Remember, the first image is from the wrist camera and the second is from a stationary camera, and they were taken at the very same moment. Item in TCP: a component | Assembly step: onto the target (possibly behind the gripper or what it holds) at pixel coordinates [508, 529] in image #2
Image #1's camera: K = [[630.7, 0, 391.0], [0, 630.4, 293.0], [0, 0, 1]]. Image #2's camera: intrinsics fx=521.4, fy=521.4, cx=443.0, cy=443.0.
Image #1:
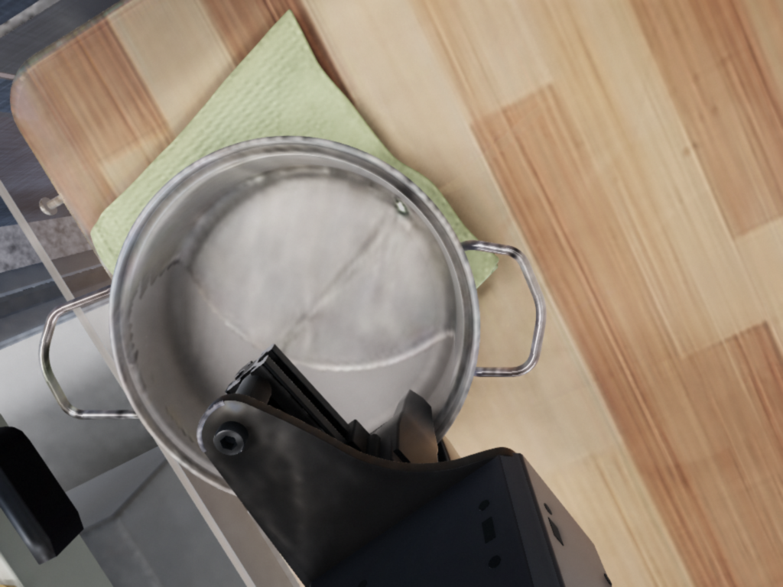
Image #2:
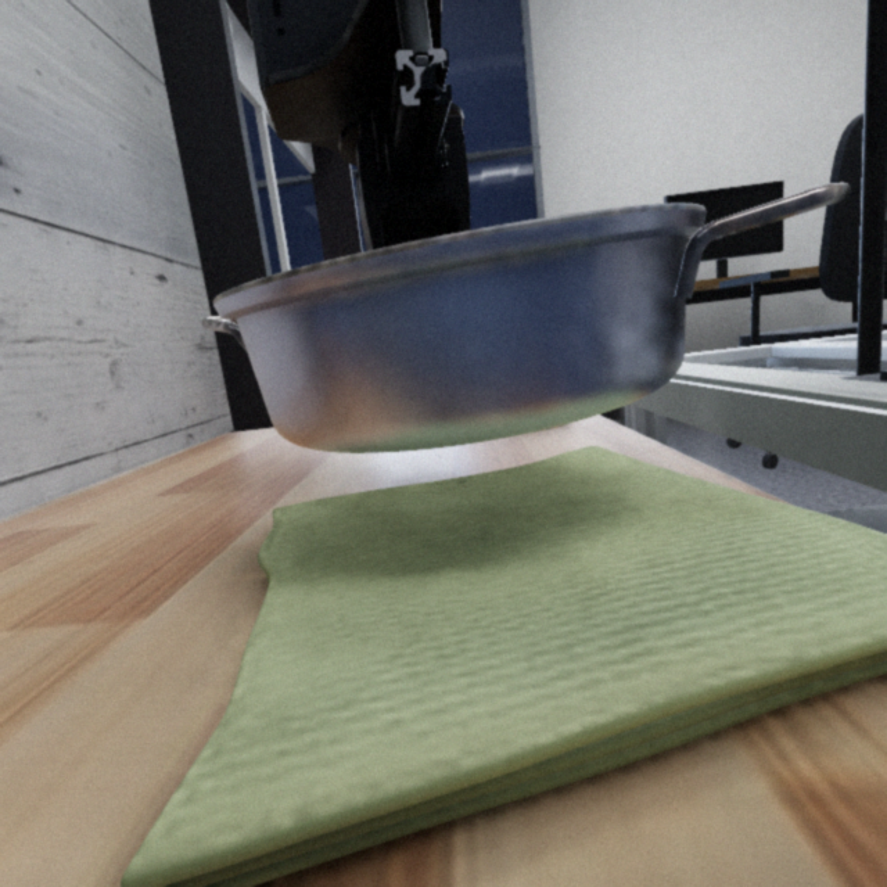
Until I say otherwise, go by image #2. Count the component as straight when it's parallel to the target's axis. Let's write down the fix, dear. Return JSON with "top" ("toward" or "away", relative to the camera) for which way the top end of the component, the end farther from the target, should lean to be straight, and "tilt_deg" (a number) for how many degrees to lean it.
{"top": "away", "tilt_deg": 4}
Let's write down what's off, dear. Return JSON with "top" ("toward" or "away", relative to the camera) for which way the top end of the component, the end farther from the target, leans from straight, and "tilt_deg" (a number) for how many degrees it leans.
{"top": "toward", "tilt_deg": 4}
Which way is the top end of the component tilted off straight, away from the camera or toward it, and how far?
Toward the camera, 4 degrees
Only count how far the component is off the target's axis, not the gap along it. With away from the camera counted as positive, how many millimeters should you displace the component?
-18.7 mm
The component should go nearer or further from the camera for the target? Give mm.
Nearer, 18.7 mm.
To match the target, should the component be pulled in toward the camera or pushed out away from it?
Pulled in
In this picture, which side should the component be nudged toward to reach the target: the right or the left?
It should be nudged toward the right.
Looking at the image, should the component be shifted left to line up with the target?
No
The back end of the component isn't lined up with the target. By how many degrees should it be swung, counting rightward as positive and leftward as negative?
+3°
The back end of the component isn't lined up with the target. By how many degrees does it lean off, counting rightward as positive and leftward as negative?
-3°
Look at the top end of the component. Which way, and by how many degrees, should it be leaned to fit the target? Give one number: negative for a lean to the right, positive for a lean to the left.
-3°
